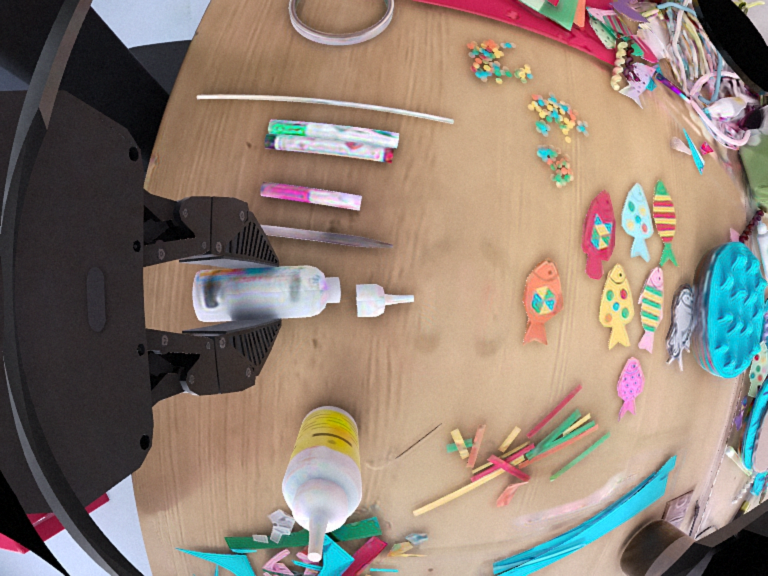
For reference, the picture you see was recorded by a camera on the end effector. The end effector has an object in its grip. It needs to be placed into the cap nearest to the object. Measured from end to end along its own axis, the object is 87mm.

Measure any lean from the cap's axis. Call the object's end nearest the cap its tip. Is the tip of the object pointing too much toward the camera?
No

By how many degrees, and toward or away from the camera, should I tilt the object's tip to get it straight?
10 degrees, toward the camera.

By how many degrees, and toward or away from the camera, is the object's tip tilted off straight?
10 degrees, away from the camera.

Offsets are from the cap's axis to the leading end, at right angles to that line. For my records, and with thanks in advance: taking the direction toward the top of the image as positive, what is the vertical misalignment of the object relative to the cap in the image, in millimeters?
+7 mm
